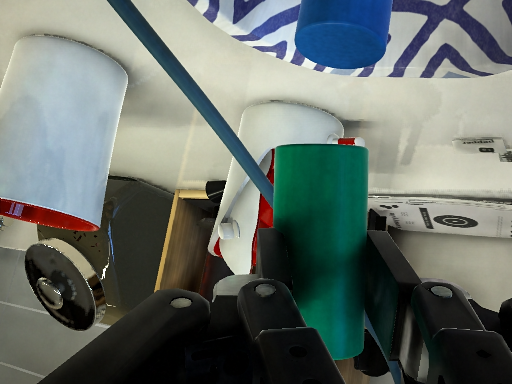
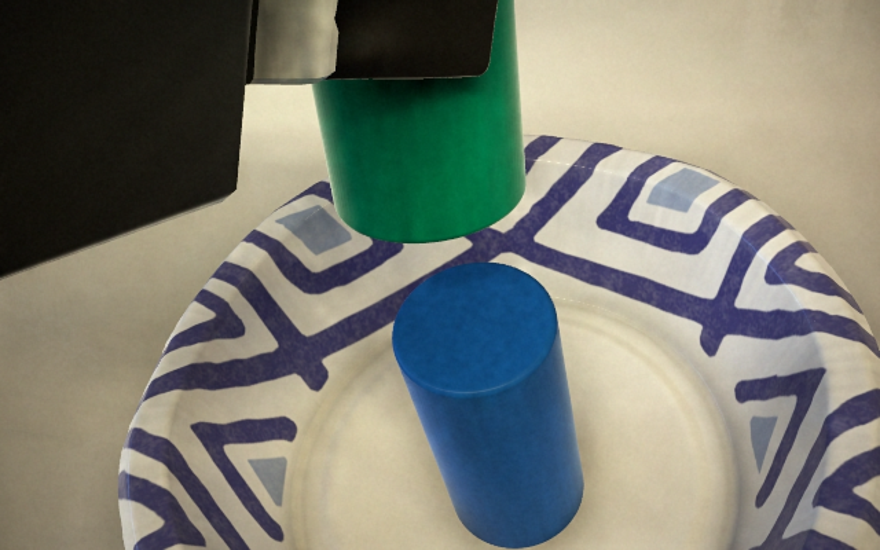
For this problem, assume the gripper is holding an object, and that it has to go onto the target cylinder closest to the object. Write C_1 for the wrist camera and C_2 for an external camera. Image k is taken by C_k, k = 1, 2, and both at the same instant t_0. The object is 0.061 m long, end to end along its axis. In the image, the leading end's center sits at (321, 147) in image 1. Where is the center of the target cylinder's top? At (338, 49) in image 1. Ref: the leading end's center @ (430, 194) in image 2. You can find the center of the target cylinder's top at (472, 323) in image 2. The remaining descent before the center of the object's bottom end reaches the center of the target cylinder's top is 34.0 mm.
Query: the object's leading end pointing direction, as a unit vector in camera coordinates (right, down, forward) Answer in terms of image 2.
[0.11, 0.82, 0.56]
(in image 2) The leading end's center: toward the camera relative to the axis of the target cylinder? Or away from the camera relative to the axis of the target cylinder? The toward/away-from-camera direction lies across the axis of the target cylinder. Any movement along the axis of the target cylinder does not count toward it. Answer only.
toward
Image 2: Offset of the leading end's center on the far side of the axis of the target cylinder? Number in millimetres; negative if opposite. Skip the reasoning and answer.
-1.4
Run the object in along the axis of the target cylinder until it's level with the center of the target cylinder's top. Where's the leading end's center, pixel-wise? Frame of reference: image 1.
(338, 46)
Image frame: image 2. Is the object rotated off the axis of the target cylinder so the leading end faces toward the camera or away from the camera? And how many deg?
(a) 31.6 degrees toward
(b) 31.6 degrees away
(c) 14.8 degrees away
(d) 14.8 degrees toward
d
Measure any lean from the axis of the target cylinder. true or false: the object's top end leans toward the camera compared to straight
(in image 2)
false
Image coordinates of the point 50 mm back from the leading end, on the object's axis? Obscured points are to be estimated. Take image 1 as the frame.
(317, 312)
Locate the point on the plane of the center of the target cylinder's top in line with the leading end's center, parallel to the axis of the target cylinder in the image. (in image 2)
(467, 331)
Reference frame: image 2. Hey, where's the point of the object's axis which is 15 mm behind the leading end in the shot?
(418, 100)
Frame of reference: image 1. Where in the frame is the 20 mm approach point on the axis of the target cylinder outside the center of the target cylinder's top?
(329, 106)
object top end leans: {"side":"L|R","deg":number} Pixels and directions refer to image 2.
{"side":"R","deg":6.7}
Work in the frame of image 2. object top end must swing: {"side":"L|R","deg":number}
{"side":"L","deg":6.7}
